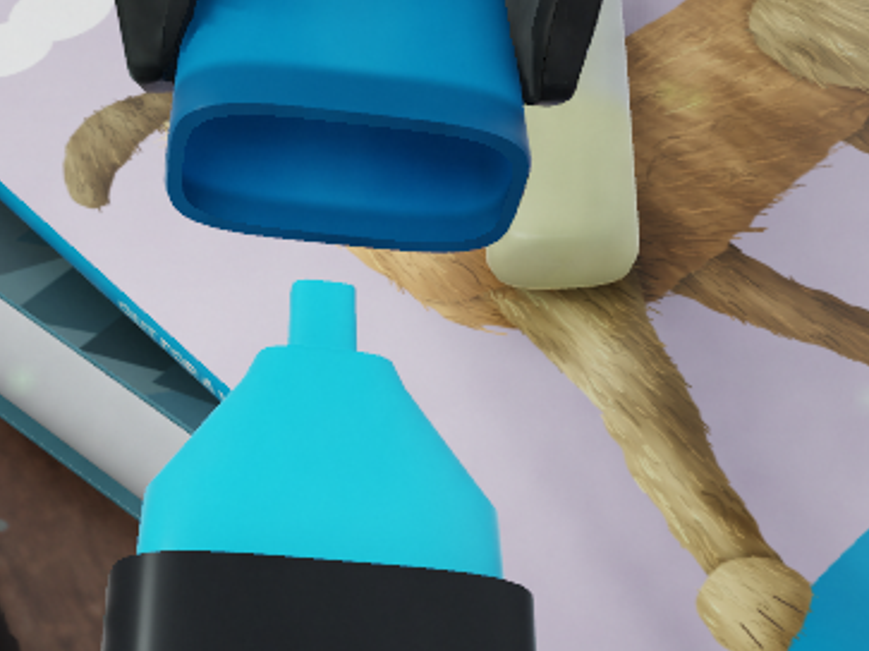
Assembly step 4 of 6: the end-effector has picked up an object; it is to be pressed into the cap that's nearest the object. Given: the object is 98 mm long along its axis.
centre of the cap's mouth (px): (346, 181)
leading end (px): (322, 280)
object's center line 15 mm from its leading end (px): (320, 463)
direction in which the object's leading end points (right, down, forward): [0.02, -0.88, 0.48]
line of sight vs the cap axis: 44°
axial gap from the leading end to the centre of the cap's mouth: 9.3 mm
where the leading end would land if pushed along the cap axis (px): (323, 188)
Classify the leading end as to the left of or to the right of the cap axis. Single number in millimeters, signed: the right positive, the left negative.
-1.7
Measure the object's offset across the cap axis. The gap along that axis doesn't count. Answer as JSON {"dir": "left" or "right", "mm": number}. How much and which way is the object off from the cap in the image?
{"dir": "left", "mm": 1.7}
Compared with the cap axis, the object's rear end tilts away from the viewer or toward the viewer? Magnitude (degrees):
8° away
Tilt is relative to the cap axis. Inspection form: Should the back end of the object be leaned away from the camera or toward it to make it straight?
The back end should be leaned 8° toward the camera.
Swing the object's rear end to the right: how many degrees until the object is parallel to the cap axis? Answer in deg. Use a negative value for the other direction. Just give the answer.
+1
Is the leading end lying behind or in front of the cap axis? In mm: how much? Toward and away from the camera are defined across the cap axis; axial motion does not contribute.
0.7 mm behind
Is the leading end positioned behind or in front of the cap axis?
behind
